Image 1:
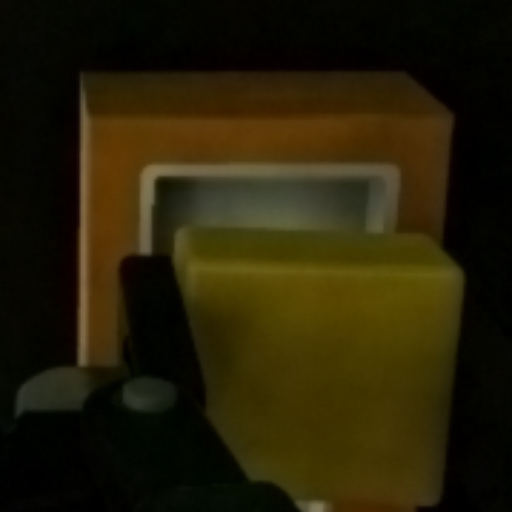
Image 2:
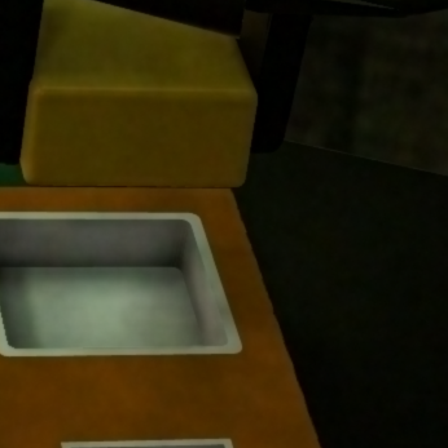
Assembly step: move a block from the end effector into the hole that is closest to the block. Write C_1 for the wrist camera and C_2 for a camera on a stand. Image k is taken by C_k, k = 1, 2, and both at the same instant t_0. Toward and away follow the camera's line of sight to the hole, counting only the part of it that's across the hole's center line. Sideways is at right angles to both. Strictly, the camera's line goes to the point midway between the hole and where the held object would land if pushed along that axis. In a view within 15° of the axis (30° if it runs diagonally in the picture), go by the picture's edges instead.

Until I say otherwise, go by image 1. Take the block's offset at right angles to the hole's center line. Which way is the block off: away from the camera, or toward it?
toward
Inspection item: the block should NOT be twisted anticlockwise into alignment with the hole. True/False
False
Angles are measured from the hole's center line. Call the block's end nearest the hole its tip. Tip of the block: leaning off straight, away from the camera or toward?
Away
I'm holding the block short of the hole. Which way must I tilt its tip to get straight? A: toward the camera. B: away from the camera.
A
